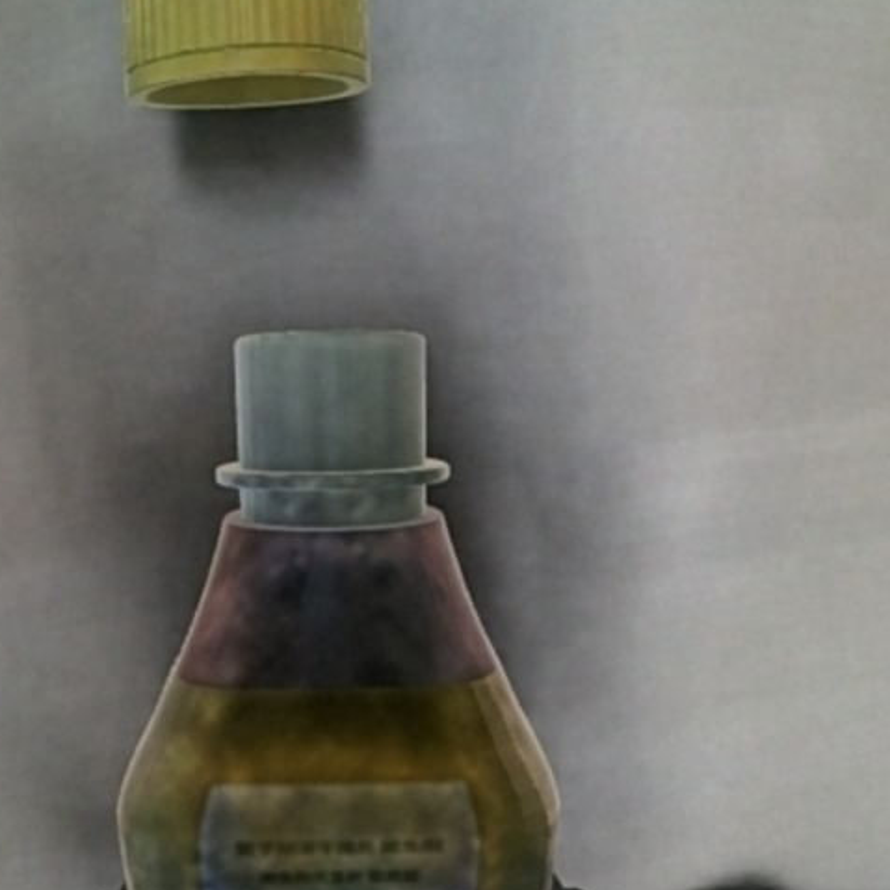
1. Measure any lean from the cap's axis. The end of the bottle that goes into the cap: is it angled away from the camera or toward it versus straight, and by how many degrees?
Away from the camera, 11°
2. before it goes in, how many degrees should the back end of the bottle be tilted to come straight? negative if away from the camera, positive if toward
-11°
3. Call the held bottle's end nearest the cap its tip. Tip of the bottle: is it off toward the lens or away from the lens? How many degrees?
Away from the lens, 11°
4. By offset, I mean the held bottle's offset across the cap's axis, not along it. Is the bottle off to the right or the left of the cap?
It's off to the right.
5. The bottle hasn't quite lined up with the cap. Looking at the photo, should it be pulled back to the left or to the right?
It should be pulled back to the left.
